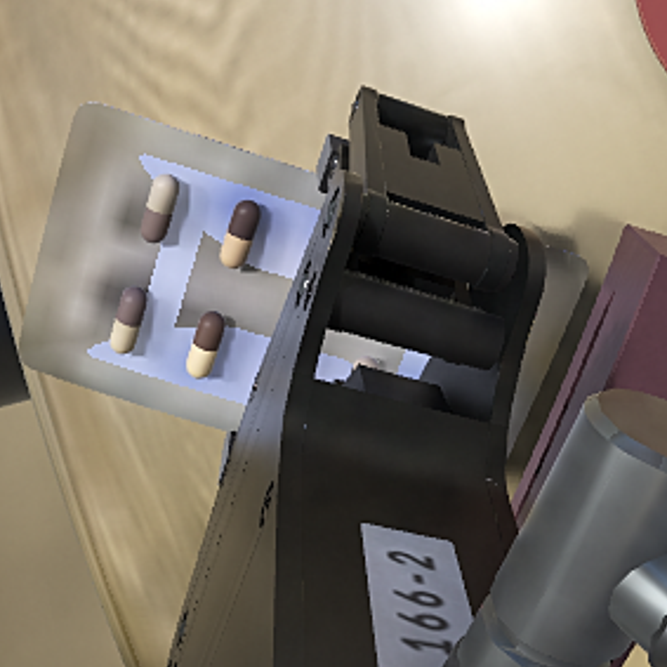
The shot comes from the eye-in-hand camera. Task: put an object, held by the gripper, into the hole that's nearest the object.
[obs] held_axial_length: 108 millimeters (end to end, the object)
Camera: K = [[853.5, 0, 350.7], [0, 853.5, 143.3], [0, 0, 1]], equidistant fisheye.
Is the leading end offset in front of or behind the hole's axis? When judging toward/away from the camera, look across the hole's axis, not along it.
Behind
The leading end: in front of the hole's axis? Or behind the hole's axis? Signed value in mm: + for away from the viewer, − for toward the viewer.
9.6
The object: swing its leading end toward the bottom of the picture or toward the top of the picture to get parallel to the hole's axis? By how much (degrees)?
Down, 1°
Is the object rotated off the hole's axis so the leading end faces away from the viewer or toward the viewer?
Away
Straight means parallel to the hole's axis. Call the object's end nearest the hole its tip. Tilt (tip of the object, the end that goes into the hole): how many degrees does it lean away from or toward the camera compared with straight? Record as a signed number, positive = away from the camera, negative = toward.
7°
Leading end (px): (541, 384)
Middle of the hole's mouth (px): (558, 422)
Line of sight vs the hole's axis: 71°
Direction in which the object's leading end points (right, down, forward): [0.94, 0.31, 0.12]
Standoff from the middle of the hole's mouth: 2.9 mm
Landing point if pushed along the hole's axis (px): (553, 387)
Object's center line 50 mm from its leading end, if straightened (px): (316, 320)
